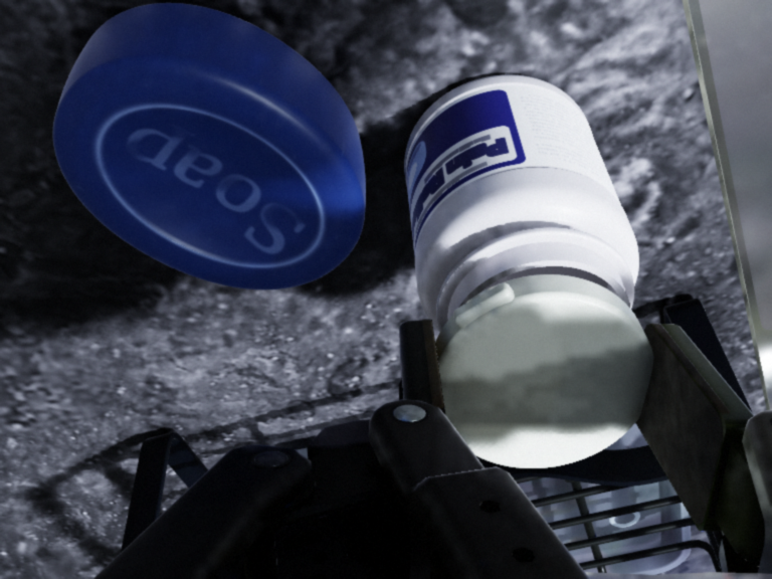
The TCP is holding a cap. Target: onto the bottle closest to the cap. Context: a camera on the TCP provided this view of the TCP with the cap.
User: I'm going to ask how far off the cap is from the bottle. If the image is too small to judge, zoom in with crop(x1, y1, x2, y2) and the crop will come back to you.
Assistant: crop(440, 150, 770, 480)
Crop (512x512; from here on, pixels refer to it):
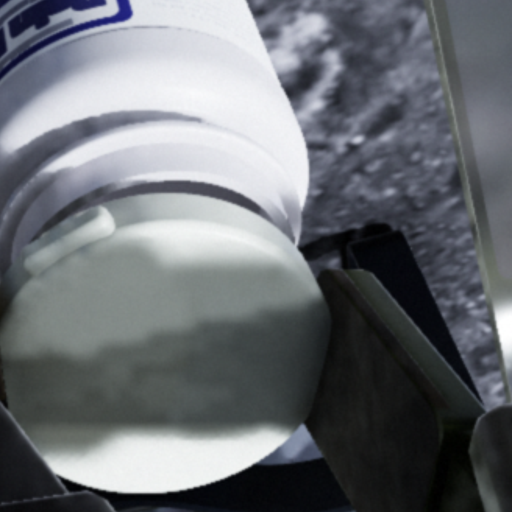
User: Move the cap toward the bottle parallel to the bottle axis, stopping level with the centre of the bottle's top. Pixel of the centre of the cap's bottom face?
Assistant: (140, 292)
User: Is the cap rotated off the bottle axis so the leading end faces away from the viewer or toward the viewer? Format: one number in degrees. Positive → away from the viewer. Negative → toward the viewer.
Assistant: 10
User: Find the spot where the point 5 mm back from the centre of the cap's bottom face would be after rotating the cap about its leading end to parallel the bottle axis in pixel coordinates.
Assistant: (157, 362)
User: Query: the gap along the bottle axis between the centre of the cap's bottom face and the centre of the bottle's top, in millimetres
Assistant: 7.3 mm
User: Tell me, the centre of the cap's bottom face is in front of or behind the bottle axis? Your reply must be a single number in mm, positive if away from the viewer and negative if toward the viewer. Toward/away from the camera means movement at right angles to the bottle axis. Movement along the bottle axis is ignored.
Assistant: 2.3
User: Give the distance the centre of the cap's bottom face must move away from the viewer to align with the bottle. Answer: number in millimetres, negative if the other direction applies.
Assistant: -2.3
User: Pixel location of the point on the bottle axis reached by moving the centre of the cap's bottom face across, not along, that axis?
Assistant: (165, 317)
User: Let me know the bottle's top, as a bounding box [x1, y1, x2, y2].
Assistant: [15, 171, 296, 369]
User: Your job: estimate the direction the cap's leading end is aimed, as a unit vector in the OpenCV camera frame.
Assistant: [-0.01, -0.54, 0.84]
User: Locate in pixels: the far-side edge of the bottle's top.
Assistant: (176, 364)
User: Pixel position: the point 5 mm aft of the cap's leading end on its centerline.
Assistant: (156, 357)
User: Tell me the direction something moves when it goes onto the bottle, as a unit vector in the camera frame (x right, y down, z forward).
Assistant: [-0.05, -0.68, 0.73]
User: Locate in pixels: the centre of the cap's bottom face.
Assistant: (150, 333)
